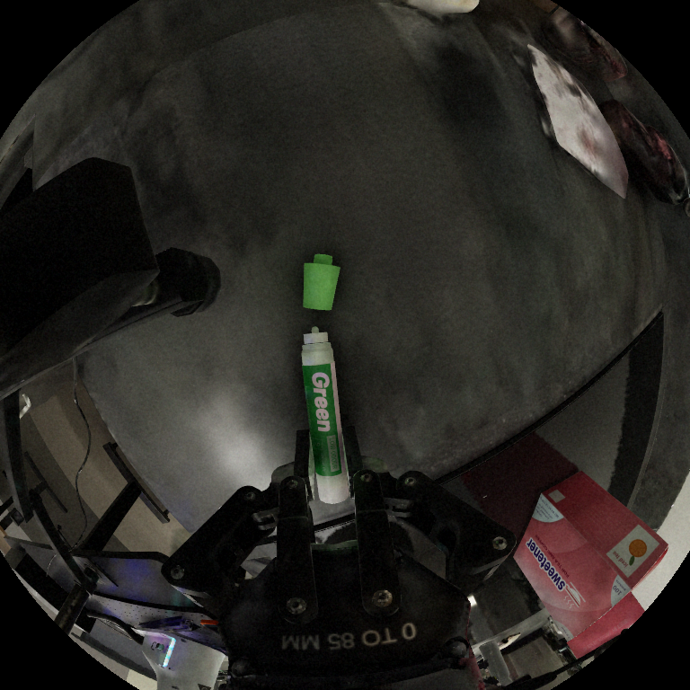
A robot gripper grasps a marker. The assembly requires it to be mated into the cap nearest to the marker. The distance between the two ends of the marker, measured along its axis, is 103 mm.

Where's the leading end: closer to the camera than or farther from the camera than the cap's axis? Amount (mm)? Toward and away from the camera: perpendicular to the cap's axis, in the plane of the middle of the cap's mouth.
Can't tell exactly from this view: somewhere between 15 mm closer and 9 mm farther. A closer look or another angle would help.

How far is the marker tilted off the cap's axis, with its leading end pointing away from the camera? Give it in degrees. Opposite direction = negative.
+11

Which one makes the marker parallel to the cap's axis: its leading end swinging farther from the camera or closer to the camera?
closer

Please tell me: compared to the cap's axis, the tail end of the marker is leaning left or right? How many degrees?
11° right

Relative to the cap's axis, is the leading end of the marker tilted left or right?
left
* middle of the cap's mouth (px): (317, 308)
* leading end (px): (314, 326)
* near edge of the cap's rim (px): (317, 309)
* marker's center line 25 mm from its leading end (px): (319, 372)
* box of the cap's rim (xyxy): [304, 306, 330, 309]
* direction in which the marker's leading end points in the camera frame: [-0.09, -0.99, -0.04]
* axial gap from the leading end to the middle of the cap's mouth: 10 mm
